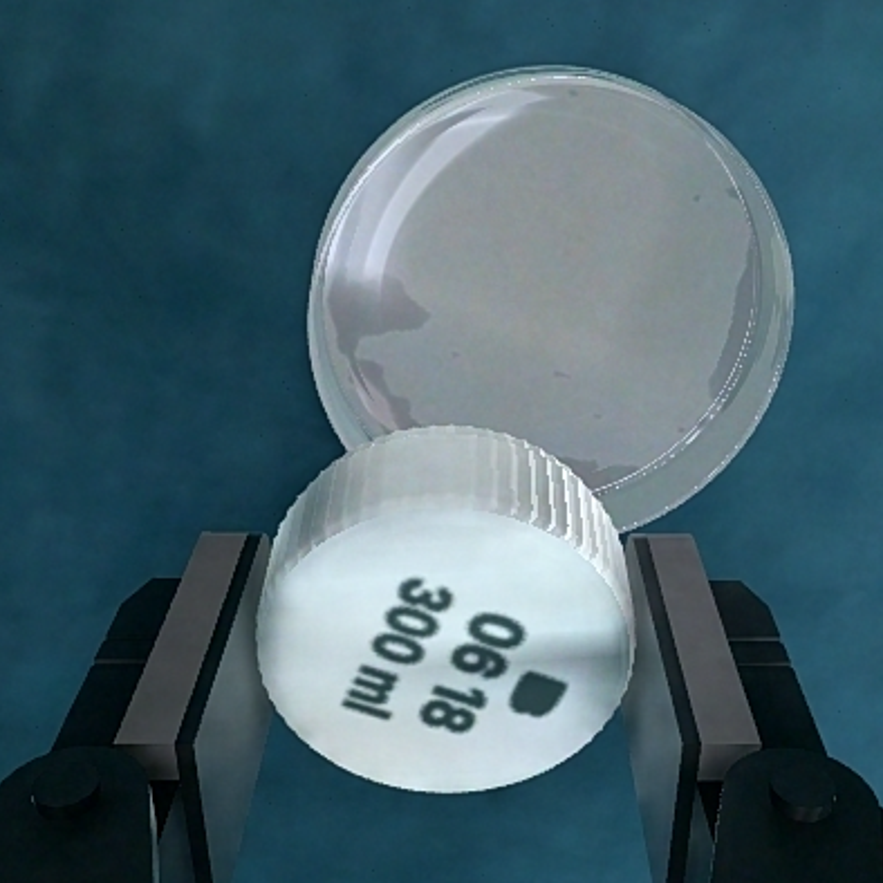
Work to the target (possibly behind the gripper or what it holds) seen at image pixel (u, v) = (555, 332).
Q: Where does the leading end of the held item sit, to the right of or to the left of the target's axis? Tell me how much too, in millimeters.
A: 19.5 mm left
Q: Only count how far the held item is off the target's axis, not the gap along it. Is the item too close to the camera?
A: No.
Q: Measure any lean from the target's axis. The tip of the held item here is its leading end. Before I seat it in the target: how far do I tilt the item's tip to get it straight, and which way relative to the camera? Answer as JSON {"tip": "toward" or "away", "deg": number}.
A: {"tip": "away", "deg": 5.5}
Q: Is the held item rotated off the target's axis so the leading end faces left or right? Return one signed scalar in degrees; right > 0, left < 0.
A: 6.3
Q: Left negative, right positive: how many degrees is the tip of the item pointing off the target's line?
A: 6.3°
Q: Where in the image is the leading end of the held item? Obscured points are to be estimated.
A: (449, 567)
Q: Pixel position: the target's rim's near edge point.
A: (499, 91)
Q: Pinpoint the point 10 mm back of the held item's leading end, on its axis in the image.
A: (447, 621)
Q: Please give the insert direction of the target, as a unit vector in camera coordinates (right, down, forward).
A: [-0.10, -0.43, 0.90]
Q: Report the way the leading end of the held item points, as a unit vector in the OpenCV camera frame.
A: [-0.01, -0.54, 0.84]
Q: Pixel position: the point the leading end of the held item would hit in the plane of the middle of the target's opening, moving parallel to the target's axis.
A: (440, 506)
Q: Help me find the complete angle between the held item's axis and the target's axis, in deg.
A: 8.3
